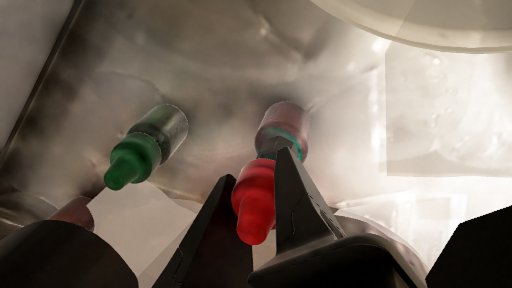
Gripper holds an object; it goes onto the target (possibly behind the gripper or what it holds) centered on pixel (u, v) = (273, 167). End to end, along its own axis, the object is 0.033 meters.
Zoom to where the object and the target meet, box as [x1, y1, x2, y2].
[200, 140, 340, 280]
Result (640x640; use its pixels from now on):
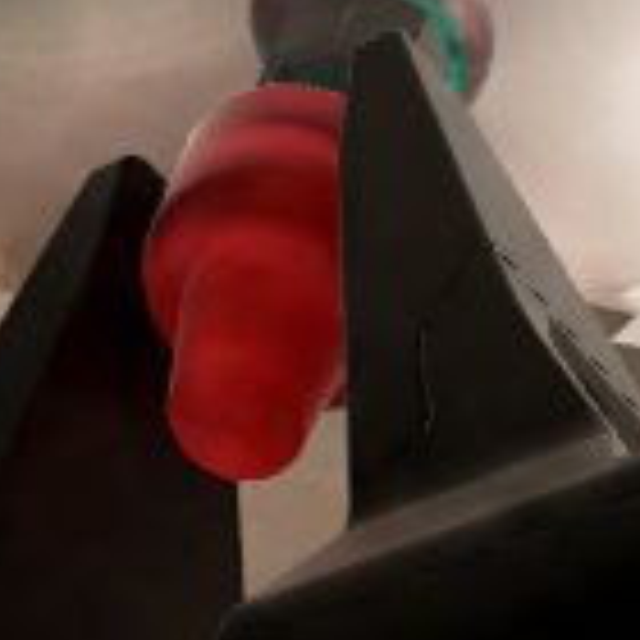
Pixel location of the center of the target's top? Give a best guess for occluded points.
x=336, y=125
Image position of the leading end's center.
x=309, y=198
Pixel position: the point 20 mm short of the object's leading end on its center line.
x=258, y=329
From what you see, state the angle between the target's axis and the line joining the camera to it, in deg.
28
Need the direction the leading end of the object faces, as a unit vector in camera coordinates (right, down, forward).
[0.21, -0.39, 0.90]
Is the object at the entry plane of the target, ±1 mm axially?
No
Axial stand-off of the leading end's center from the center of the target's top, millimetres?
17.3 mm
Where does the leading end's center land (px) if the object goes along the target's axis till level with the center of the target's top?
x=344, y=107
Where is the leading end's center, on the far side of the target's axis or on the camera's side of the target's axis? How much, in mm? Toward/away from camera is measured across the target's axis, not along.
2.0 mm to the camera's side
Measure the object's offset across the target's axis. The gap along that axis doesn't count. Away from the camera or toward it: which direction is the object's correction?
Away from the camera.
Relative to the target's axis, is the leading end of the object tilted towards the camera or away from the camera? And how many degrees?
1° towards
